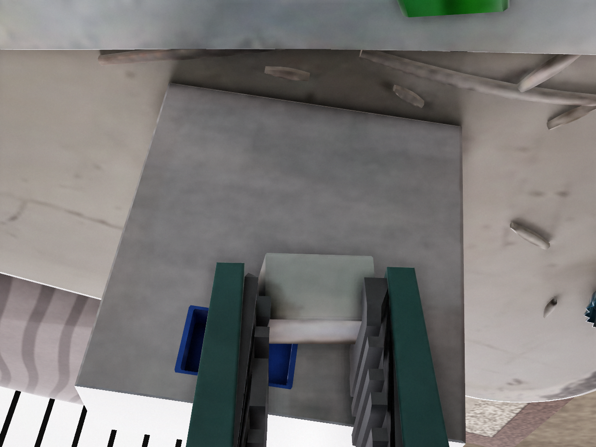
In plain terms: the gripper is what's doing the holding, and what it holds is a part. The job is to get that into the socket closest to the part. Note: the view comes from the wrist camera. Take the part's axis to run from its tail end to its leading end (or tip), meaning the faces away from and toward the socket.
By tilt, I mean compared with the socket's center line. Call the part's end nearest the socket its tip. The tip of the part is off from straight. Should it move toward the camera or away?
toward
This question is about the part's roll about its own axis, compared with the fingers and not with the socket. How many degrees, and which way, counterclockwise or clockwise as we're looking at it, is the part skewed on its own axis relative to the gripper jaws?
1.6 degrees counterclockwise
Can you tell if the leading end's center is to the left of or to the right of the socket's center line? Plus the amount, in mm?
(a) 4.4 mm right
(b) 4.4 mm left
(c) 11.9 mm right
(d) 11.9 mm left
c
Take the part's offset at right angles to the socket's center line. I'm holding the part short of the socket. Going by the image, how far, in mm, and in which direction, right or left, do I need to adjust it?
11.9 mm, left
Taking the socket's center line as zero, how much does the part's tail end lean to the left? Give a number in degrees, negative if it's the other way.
0.7
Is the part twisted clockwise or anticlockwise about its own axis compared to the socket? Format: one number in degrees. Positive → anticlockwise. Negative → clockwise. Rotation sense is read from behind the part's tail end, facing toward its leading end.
8.2
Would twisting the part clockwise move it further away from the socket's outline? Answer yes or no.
No
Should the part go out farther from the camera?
Yes
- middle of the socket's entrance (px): (239, 346)
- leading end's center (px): (312, 312)
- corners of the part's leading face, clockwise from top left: (256, 281), (365, 282), (370, 344), (255, 343)
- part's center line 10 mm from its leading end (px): (318, 286)
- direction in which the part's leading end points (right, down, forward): [-0.07, 0.50, 0.86]
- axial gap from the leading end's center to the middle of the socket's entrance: 21.1 mm
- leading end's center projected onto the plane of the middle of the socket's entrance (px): (300, 361)
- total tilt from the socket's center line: 2.9 deg
